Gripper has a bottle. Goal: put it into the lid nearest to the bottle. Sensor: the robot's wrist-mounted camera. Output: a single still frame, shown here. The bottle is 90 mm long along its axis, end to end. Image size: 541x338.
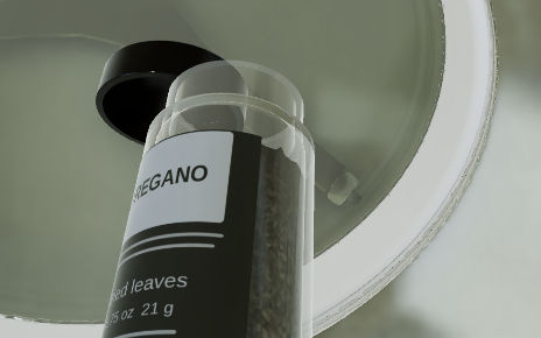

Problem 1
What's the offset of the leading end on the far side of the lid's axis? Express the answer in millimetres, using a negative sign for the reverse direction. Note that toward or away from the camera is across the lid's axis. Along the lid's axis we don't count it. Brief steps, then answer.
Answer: Leading end at [235, 106], lid at [169, 117]
Gap along the axis ≈ 2.5 mm
Pushed straight in, it lands at [236, 98]
Its miss has a component of 29.3 px towards the camera
Scale that way ≈ 1.85 px/mm
Offset = 29.3 / 1.85 = 15.8 mm
Answer: -15.8
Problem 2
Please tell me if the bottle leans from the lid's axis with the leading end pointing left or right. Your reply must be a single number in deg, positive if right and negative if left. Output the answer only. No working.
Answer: -1
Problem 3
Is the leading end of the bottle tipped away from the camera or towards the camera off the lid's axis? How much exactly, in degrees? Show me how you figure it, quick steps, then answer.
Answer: Leading end at [235, 106]
50 mm back along its center line: [215, 279]
If it were straight, that would be at [210, 286]
The difference has a component of 6.7 px towards the camera
At about 1.34 px/mm, that's 6.7 / 1.34 = 5.0 mm
Its rear end leans asin(5.0 / 50) = 6° that way, so its leading end points away from the camera
Answer: Away, 6 deg
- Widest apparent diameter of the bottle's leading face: 136 px
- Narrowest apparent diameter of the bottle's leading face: 85 px
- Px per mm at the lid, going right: 3.4
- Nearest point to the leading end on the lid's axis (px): [168, 124]
